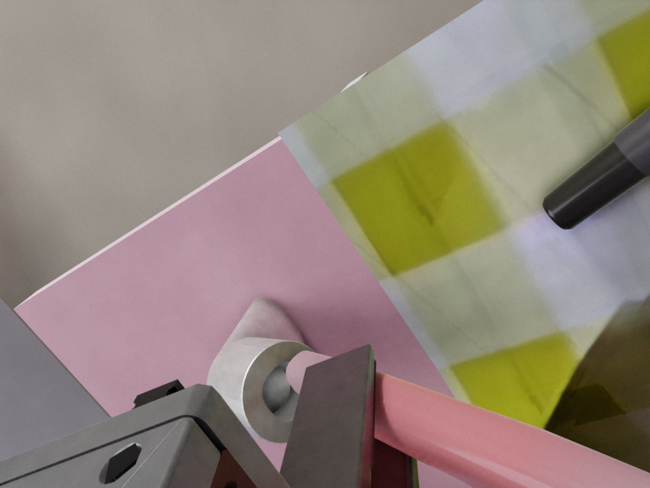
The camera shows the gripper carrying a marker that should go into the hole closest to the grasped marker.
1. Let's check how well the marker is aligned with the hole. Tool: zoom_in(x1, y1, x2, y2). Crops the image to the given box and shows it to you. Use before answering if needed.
zoom_in(140, 228, 400, 488)
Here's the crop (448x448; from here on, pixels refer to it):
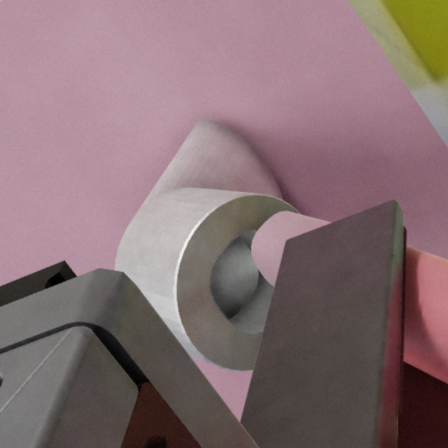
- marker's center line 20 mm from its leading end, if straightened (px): [336, 257]
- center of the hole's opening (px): [253, 281]
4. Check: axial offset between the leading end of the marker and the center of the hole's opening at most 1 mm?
no
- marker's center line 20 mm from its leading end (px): [333, 270]
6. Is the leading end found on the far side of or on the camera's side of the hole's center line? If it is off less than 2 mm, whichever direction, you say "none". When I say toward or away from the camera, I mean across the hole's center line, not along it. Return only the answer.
camera's side
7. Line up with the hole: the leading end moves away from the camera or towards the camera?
away
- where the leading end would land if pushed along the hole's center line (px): [235, 240]
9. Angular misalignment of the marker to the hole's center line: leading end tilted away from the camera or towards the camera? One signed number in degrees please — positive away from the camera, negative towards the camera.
0.0
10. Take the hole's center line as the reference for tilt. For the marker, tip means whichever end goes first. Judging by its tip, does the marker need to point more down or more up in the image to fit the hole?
down
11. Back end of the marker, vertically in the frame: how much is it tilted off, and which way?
7.2°, down
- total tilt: 7.2°
